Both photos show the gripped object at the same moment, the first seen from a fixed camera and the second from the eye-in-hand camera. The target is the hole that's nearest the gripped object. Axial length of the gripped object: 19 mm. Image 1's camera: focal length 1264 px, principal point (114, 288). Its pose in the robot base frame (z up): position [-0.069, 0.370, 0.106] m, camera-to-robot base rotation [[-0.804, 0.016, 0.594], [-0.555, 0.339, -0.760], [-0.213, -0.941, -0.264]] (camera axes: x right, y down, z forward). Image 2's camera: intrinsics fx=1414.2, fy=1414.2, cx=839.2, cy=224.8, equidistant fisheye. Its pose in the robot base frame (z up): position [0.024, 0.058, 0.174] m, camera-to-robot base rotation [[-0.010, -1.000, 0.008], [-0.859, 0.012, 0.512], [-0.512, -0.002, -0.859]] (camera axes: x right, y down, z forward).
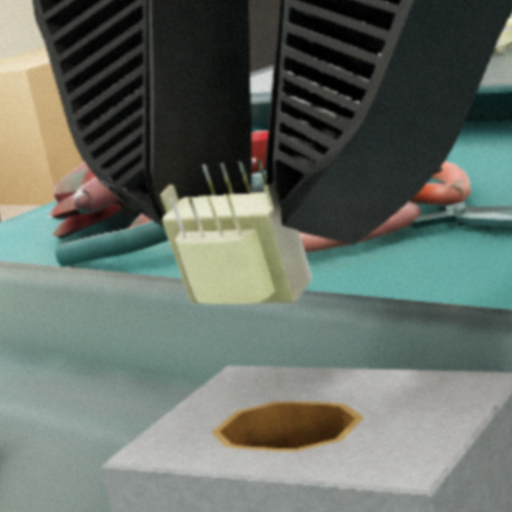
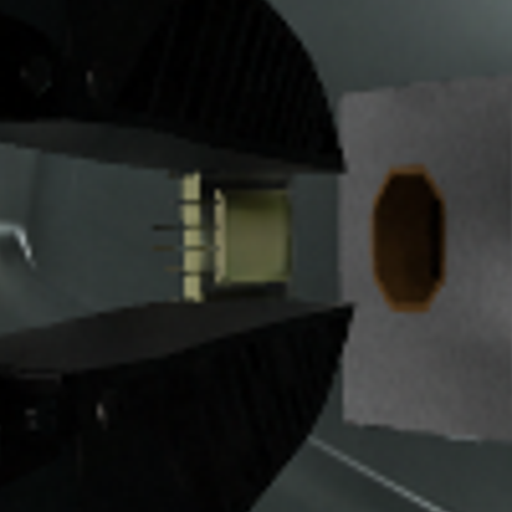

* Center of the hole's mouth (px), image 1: (286, 425)
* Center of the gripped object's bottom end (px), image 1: (251, 292)
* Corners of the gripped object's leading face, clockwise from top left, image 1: (210, 281), (314, 279), (296, 305), (189, 305)
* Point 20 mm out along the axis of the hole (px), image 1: (262, 300)
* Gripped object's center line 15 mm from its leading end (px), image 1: (222, 201)
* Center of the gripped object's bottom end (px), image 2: (286, 236)
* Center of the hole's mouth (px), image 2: (407, 239)
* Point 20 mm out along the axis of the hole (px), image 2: (303, 240)
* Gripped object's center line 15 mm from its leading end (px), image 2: (188, 237)
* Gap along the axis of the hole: 22 mm
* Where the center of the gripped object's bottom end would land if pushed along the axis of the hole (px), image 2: (400, 235)
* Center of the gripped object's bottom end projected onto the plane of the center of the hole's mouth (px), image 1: (278, 429)
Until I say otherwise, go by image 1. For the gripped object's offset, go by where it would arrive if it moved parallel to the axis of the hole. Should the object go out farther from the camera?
Yes
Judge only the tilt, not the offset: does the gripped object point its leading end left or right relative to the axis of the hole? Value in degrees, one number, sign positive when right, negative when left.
6
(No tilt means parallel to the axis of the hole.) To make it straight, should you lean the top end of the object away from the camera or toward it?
away
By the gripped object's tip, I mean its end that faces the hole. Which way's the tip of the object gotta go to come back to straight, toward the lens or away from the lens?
Toward
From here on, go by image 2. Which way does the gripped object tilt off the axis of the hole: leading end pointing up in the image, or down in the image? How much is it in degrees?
0°
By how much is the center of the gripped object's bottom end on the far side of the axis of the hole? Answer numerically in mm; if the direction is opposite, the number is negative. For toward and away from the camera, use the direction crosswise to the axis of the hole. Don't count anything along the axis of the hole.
2
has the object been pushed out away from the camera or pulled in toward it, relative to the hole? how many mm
pushed out away from the camera, 2 mm
